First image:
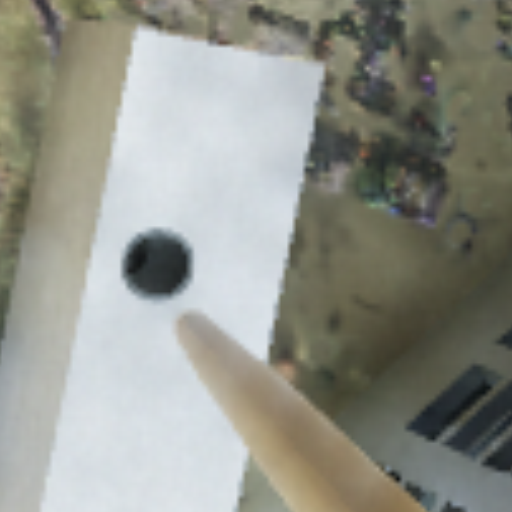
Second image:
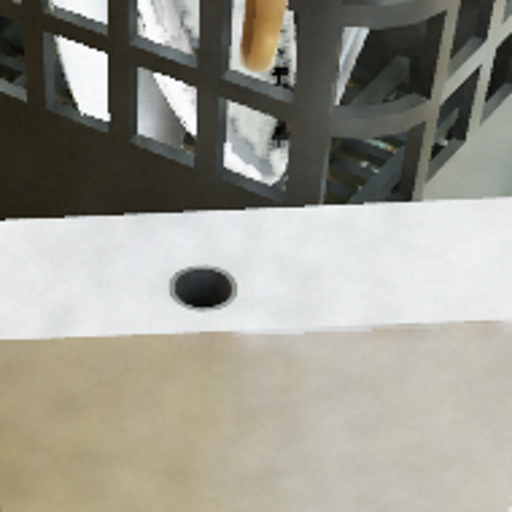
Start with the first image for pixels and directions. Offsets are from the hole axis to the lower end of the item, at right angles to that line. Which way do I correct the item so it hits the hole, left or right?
right
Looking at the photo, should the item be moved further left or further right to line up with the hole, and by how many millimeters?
Further right, 3 mm
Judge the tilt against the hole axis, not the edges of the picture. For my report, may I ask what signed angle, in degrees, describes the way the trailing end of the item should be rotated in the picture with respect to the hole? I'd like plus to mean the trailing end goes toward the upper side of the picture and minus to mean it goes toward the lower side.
+3°
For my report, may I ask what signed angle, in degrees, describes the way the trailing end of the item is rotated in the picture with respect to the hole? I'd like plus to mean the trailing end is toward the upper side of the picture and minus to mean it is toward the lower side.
-3°
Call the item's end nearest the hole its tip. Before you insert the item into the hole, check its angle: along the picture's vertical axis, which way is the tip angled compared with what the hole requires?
Up
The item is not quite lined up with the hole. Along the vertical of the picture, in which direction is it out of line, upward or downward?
Downward
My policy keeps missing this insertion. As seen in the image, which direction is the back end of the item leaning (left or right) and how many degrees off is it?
Left, 4 degrees
